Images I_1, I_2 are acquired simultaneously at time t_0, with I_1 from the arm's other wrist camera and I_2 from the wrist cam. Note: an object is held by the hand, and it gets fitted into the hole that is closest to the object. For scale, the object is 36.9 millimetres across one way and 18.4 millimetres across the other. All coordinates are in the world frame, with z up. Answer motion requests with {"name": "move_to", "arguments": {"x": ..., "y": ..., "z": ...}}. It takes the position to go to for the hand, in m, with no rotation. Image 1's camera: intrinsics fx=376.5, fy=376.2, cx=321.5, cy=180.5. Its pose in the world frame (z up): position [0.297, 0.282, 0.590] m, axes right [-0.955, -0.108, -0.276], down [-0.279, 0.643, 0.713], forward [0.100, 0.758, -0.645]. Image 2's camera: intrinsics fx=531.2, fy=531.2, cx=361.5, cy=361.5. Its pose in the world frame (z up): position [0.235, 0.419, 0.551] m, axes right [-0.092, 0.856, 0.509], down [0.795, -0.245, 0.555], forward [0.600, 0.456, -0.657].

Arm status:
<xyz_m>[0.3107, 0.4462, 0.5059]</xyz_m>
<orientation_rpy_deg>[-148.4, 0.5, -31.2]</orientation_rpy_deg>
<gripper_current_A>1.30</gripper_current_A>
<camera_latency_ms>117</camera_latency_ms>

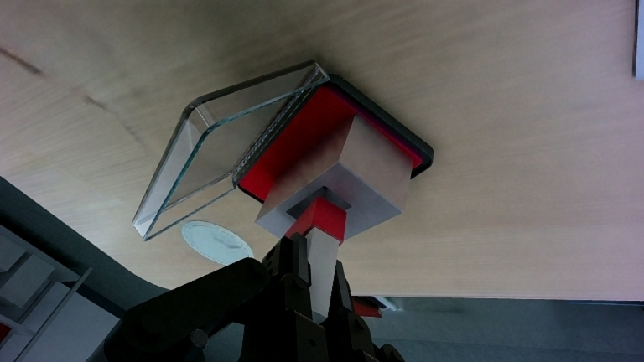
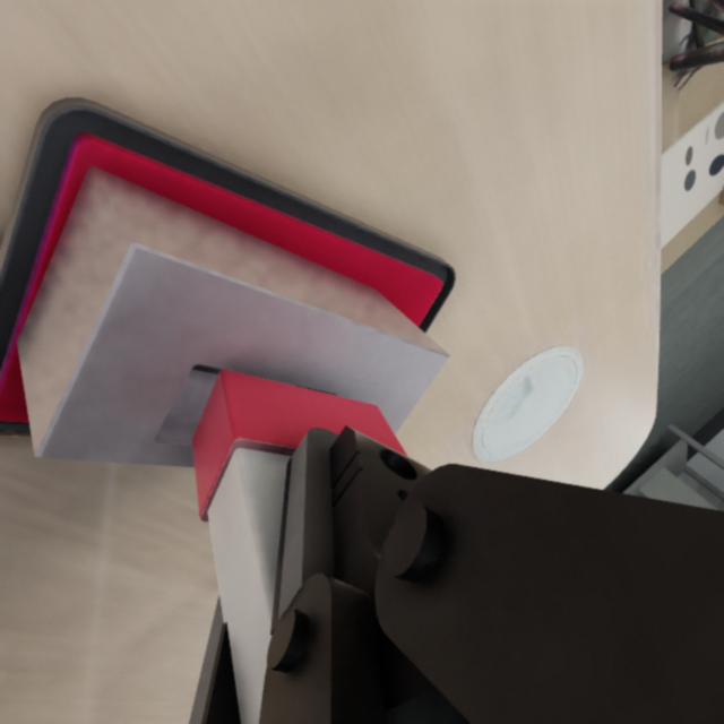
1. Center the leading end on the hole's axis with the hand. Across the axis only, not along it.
{"name": "move_to", "arguments": {"x": 0.3115, "y": 0.4405, "z": 0.5059}}

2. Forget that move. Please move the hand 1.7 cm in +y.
{"name": "move_to", "arguments": {"x": 0.3107, "y": 0.4632, "z": 0.5059}}
